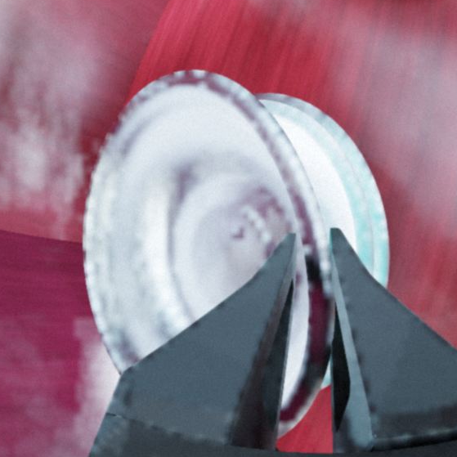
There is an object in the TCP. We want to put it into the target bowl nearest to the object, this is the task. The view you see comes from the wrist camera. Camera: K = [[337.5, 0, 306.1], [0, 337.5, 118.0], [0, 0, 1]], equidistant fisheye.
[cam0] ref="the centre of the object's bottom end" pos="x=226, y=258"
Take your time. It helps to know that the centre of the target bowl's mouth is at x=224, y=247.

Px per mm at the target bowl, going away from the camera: 1.2
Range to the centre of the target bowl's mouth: 19.9 cm
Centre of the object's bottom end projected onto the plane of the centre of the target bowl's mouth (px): x=236, y=258
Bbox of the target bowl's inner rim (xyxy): [151, 111, 355, 383]
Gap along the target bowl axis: 7.8 mm

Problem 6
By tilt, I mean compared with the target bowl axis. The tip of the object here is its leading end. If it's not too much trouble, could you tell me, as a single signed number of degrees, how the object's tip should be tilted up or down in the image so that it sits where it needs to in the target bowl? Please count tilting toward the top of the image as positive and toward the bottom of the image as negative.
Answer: -4°

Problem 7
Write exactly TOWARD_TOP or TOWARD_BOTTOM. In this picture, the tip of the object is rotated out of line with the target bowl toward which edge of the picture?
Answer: TOWARD_TOP

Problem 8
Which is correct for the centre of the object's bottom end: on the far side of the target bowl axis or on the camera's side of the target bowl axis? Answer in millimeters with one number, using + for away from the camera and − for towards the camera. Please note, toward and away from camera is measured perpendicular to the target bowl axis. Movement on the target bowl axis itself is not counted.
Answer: -9.6

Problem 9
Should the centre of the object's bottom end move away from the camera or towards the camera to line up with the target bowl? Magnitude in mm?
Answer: 9.6 mm away
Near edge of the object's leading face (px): x=308, y=257
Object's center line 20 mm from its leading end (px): x=197, y=261
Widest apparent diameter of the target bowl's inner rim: 272 px
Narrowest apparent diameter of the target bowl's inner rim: 203 px
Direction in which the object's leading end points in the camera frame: [0.53, 0.22, 0.82]

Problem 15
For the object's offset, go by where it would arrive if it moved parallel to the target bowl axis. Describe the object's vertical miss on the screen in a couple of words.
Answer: Too far down

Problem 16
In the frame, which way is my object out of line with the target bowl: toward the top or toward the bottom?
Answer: bottom
